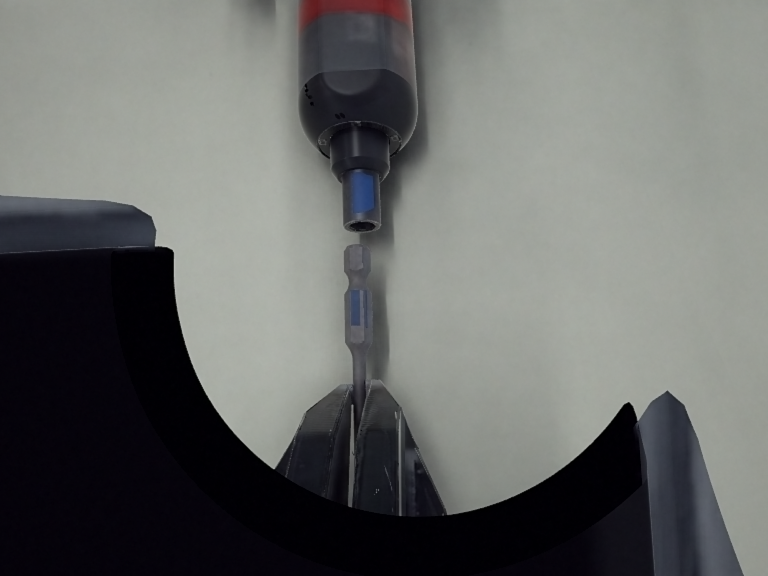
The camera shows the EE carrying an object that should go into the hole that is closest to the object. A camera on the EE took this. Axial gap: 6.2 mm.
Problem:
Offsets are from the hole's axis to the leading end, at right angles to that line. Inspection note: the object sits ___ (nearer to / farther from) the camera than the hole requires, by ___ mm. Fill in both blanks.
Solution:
Nearer to, 2 mm

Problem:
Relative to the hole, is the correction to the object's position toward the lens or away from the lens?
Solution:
Away from the lens
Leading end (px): x=357, y=246
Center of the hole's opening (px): x=362, y=226
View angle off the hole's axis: 70°
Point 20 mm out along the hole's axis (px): x=364, y=298
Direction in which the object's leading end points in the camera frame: [-0.03, -0.98, 0.21]
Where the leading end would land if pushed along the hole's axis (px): x=356, y=224
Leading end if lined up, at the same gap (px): x=363, y=248
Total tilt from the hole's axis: 1°
